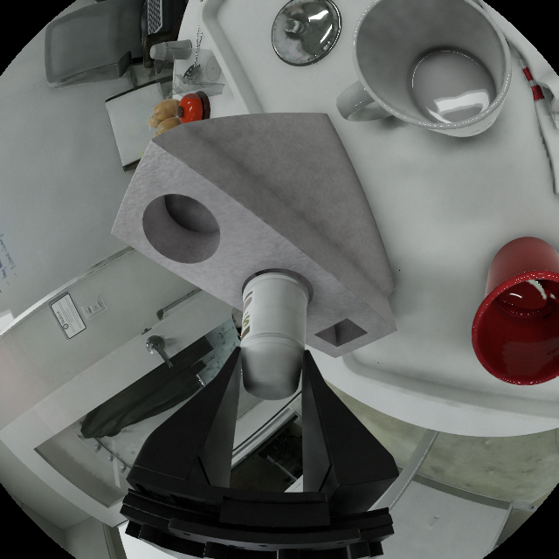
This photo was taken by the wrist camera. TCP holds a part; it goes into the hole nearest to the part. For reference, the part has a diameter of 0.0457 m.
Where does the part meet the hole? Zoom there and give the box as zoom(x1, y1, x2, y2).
zoom(160, 270, 370, 480)
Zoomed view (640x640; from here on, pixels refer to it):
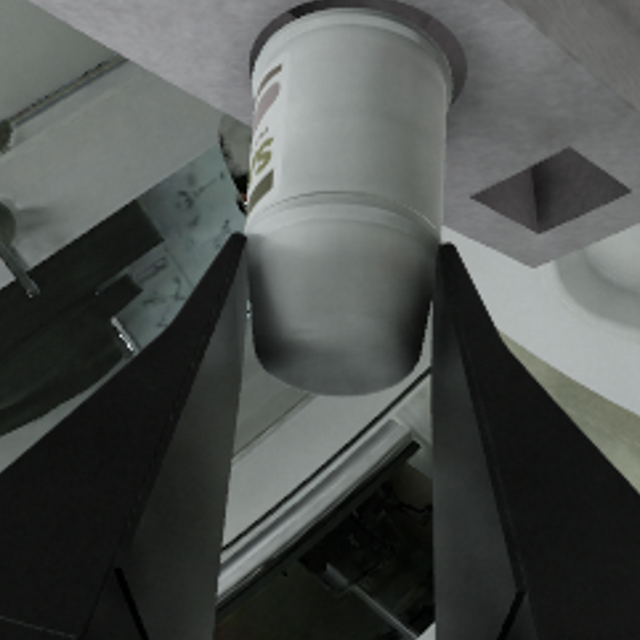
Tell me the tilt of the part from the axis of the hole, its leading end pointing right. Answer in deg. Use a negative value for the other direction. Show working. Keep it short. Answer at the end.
Leading end at (352, 85)
50 mm back along its center line: (344, 272)
If it were straight, that would be at (343, 287)
The difference has a component of 0.6 px right
At about 5.37 px/mm, that's 0.6 / 5.37 = 0.1 mm
Its rear end leans asin(0.1 / 50) = 0° that way
Final answer: 0
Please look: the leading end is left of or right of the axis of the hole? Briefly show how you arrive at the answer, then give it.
Leading end at (352, 85), hole at (357, 74)
Gap along the axis ≈ 3.3 mm
Pushed straight in, it lands at (353, 74)
Its miss has a component of 4.8 px left
Scale that way ≈ 4.3 px/mm
Offset = 4.8 / 4.3 = 1.1 mm
Final answer: left
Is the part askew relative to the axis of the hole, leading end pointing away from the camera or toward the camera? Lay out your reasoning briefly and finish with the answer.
If it were straight, the part would be seen about 51° from end-on
It's seen about 43° from end-on
Its rear end leans 51 - 43 = 8° toward the camera, so its leading end points away from the camera
Final answer: away
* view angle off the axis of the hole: 50°
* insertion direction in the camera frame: [0.03, -0.72, 0.69]
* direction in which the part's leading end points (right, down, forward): [0.02, -0.63, 0.78]
